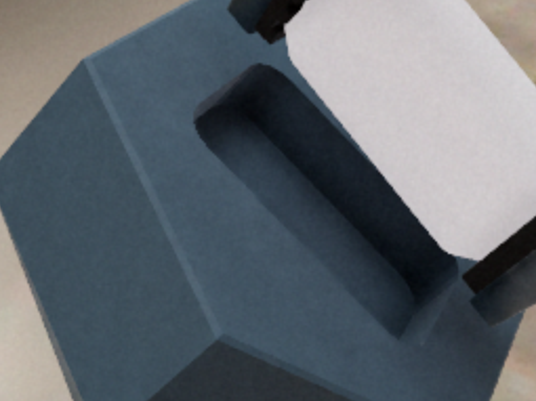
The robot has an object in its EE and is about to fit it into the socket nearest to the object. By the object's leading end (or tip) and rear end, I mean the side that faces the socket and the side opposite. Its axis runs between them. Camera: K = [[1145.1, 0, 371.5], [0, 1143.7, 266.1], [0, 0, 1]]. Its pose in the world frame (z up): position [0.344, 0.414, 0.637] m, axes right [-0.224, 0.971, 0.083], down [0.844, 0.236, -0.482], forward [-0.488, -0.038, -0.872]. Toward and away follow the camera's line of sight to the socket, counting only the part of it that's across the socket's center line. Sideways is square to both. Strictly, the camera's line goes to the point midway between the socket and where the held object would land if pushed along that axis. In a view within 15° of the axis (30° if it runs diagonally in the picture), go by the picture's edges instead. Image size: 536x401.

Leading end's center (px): [399, 140]
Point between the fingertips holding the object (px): [409, 131]
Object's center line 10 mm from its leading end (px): [449, 92]
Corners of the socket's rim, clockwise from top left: [179, 118], [266, 54], [466, 263], [416, 360]
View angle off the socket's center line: 60 degrees
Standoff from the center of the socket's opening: 11.6 mm
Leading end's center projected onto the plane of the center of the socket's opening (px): [343, 190]
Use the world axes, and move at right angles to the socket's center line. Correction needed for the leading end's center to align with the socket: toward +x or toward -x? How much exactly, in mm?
+x, 2.4 mm
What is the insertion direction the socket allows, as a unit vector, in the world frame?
[0.37, -0.53, -0.76]
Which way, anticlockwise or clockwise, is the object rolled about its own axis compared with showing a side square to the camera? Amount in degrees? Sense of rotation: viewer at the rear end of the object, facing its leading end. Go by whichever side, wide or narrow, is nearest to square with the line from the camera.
Clockwise, 9 degrees
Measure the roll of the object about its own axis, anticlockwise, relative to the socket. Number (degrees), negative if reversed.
-12
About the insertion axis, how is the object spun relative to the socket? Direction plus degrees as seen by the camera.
CW 12°
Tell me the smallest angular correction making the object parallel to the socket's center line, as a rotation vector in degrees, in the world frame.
[-1, 0, 0]
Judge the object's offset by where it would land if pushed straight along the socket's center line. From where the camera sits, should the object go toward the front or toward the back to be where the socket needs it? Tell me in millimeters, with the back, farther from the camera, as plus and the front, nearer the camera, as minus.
-2.8 mm
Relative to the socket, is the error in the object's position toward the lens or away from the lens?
Away from the lens
